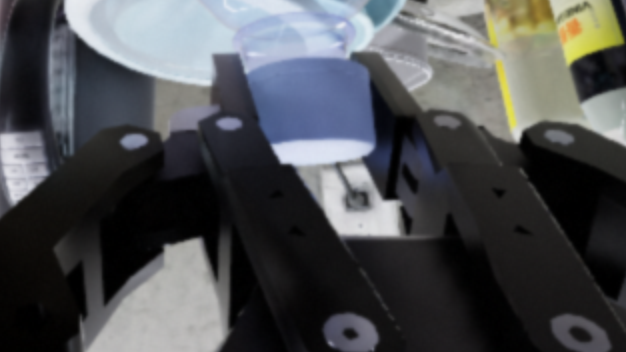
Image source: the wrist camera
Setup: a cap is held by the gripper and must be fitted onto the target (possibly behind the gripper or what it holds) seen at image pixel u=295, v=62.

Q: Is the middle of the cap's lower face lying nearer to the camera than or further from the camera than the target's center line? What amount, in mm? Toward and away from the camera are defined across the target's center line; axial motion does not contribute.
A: Nearer, 2.0 mm
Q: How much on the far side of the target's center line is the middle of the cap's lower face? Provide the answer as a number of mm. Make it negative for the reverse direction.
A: -2.0
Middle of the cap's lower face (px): (304, 78)
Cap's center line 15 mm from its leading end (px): (309, 138)
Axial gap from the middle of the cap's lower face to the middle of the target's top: 5.1 mm
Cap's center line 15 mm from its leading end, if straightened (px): (310, 138)
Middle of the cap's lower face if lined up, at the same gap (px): (297, 81)
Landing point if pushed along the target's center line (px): (302, 58)
